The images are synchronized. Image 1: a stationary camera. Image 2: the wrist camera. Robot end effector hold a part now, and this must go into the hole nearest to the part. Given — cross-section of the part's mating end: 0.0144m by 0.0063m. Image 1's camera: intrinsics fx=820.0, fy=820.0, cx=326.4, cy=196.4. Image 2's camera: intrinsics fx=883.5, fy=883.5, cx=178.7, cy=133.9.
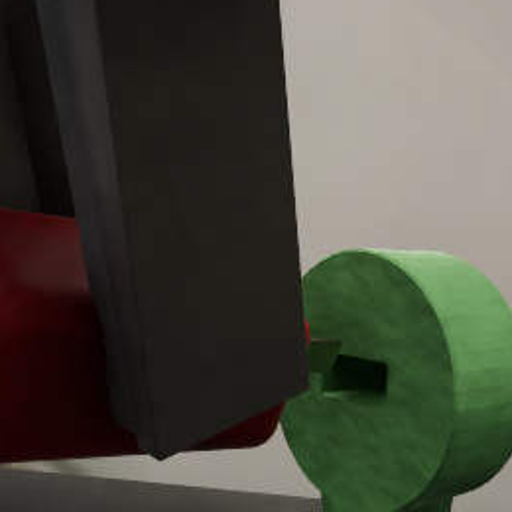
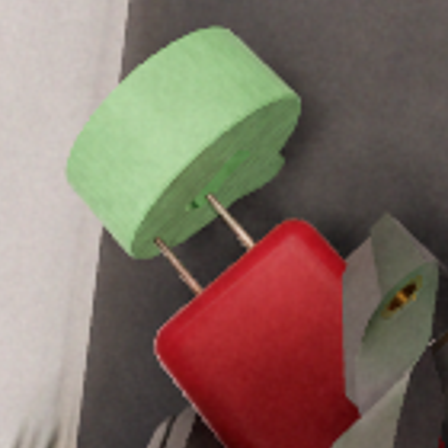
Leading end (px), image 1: (314, 337)
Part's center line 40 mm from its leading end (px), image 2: (328, 388)
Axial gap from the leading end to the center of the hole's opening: 1.8 mm
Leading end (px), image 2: (183, 219)
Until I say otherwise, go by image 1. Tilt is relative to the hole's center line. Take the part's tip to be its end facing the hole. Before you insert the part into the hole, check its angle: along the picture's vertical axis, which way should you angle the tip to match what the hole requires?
Up
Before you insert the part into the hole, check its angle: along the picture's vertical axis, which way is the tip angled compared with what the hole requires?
Down
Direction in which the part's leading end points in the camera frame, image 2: [-0.62, -0.69, 0.38]
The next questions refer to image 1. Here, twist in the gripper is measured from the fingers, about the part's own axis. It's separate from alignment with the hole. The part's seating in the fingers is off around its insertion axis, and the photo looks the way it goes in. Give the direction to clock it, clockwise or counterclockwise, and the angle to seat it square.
counterclockwise, 17°
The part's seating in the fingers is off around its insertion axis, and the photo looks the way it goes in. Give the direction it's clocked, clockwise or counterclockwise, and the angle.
clockwise, 17°
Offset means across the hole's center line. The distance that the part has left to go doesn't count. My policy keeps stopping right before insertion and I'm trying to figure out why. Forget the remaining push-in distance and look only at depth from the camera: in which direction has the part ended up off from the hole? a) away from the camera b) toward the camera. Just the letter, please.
a
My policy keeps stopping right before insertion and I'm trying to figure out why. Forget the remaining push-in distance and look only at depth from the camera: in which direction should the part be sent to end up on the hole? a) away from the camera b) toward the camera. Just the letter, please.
b
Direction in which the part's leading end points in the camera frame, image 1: [0.73, 0.14, 0.67]
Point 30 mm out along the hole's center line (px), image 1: (206, 396)
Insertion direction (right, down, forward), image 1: [0.73, 0.07, 0.68]
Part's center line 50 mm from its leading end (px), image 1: (41, 328)
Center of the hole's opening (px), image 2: (218, 180)
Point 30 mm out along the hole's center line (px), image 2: (327, 296)
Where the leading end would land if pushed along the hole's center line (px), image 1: (322, 336)
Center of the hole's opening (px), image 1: (353, 379)
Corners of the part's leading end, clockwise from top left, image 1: (297, 302), (344, 341), (332, 374), (286, 333)
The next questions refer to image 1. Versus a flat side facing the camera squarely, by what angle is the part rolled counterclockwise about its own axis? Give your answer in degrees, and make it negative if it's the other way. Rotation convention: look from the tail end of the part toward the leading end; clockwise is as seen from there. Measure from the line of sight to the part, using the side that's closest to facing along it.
-28
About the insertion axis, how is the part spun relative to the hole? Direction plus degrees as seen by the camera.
CW 23°
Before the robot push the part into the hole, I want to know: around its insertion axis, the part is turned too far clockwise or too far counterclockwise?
Too far clockwise
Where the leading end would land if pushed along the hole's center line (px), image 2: (177, 212)
